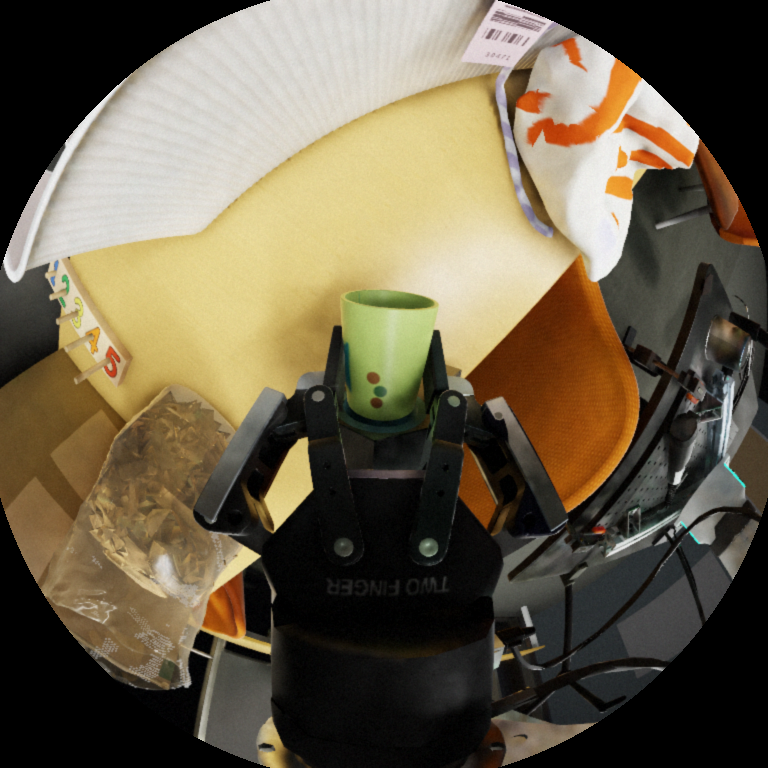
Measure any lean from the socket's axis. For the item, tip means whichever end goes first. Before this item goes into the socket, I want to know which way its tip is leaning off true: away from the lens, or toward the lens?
Away from the lens
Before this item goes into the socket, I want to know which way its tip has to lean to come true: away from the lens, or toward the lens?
Toward the lens
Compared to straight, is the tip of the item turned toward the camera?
No
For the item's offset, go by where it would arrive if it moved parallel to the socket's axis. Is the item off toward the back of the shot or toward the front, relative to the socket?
Toward the front
